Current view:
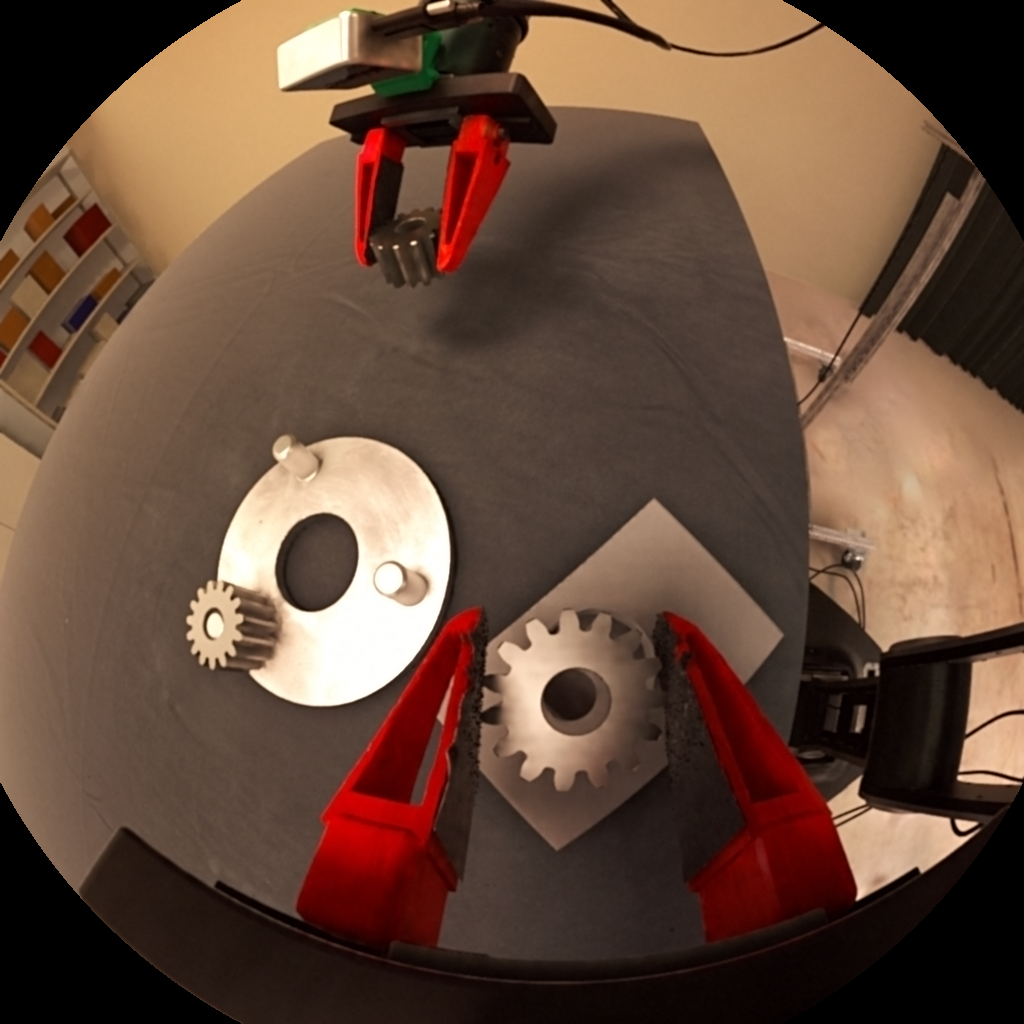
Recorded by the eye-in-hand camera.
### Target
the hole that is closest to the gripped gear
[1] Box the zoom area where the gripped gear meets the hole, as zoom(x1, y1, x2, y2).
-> zoom(380, 570, 660, 850)
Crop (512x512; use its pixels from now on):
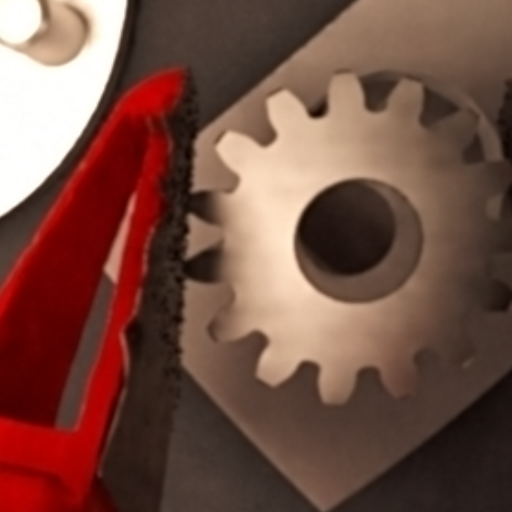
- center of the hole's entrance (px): (394, 181)
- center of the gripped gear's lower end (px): (347, 229)
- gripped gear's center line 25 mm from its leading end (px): (358, 240)
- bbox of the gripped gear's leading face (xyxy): [210, 95, 483, 359]
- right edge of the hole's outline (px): (505, 173)

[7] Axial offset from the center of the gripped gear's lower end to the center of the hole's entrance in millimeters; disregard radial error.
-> Unclear when looking along the axis: roughly 28 to 44 mm. A side view would help.
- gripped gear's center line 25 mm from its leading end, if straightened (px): (355, 244)
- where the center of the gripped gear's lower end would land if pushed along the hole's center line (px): (340, 217)

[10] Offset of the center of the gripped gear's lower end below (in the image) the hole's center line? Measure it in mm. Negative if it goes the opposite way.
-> 7

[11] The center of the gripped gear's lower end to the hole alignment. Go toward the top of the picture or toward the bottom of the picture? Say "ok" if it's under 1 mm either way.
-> up
